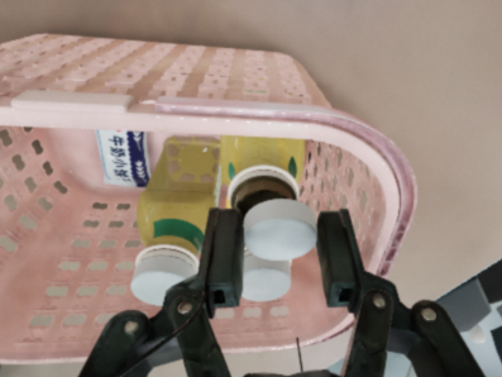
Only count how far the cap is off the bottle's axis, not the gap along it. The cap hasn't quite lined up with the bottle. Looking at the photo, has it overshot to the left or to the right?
It has overshot to the right.
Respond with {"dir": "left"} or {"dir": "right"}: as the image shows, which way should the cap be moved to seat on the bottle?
{"dir": "left"}
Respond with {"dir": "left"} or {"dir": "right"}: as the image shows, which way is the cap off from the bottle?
{"dir": "right"}
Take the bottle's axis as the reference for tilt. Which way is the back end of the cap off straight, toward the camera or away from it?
Away from the camera, by 8.8°.
